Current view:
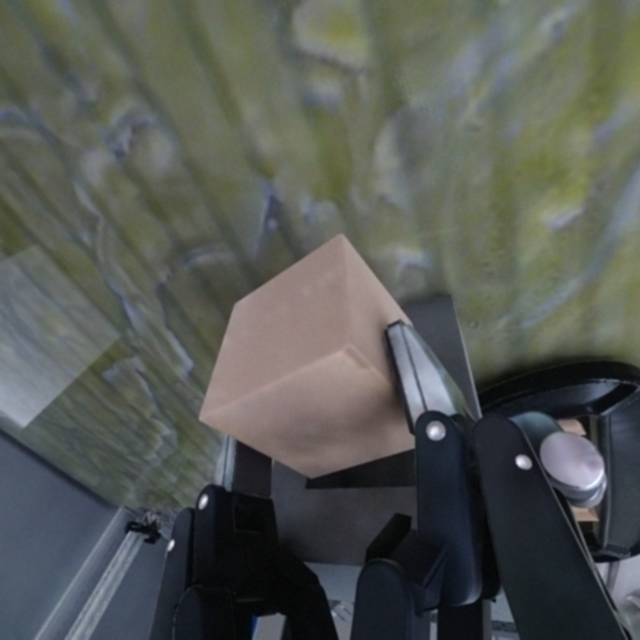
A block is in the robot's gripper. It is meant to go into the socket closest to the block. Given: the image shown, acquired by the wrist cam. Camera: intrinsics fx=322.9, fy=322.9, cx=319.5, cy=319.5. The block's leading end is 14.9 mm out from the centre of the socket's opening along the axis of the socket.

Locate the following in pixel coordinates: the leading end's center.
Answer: (364, 396)
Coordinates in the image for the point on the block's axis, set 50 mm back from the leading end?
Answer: (294, 335)
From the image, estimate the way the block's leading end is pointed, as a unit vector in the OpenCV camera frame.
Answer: [0.60, 0.59, 0.54]
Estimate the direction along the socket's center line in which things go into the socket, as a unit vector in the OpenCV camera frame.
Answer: [0.42, 0.76, 0.49]
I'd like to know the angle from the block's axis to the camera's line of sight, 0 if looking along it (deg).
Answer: 43°
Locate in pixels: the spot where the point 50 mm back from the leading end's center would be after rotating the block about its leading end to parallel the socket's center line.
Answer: (318, 312)
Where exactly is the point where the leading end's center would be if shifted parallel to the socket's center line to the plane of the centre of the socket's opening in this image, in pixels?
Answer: (375, 416)
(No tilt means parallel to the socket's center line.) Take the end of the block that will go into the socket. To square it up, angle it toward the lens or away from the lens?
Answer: Toward the lens
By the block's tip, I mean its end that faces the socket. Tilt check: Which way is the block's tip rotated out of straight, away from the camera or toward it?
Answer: The tip is rotated 4° away from the camera.
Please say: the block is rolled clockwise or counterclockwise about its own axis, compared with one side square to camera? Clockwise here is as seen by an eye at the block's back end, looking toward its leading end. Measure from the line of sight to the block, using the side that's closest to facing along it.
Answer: Clockwise
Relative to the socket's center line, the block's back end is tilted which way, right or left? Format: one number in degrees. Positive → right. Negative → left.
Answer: -14
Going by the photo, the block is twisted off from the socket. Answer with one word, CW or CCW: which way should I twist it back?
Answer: CW
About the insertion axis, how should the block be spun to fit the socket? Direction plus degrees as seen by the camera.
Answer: CW 6°
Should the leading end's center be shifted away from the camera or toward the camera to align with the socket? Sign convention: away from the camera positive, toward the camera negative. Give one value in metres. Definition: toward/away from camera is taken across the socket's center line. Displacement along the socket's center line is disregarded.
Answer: -0.003
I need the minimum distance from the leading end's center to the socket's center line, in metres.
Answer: 0.003 m
